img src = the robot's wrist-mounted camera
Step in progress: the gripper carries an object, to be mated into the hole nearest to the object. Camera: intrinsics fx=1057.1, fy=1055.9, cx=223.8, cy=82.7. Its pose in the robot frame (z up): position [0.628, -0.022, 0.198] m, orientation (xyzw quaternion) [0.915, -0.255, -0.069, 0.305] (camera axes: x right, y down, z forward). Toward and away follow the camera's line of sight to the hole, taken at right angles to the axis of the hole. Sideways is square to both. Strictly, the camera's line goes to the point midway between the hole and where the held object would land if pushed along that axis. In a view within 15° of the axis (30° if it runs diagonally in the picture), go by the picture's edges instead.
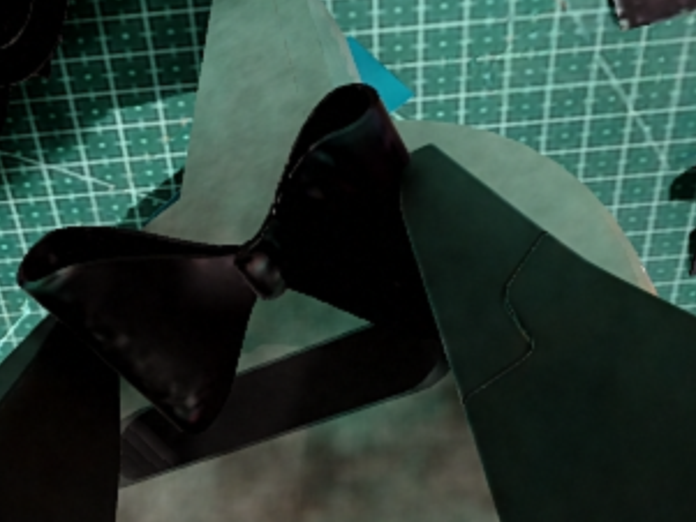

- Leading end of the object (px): x=324, y=365
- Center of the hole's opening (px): x=269, y=400
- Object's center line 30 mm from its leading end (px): x=202, y=207
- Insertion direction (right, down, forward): [0.51, 0.68, 0.52]
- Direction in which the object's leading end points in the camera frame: [0.50, 0.72, 0.47]
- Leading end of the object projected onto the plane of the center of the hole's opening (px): x=335, y=378
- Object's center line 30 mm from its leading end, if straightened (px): x=201, y=220
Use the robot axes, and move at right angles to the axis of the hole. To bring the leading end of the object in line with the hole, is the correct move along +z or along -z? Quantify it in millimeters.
-z, 0.5 mm
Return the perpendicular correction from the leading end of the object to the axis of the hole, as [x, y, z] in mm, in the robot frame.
[-9.7, 0.0, -0.5]
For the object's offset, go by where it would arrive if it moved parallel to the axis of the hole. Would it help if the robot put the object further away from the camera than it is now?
Yes
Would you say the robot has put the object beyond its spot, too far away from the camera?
No
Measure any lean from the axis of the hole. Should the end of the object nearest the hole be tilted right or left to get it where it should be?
right
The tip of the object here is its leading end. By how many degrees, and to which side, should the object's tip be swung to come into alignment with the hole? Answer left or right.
2 degrees, right
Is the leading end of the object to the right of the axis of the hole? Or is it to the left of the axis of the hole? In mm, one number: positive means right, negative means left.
8.3
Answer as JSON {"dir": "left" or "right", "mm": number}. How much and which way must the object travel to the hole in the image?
{"dir": "left", "mm": 8.3}
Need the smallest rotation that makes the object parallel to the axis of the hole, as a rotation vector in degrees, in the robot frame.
[4, 0, 0]
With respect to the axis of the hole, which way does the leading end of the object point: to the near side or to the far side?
Near side
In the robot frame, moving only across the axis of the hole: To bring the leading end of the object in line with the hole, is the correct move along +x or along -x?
-x
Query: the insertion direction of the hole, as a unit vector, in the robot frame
[0.00, -1.00, 0.00]
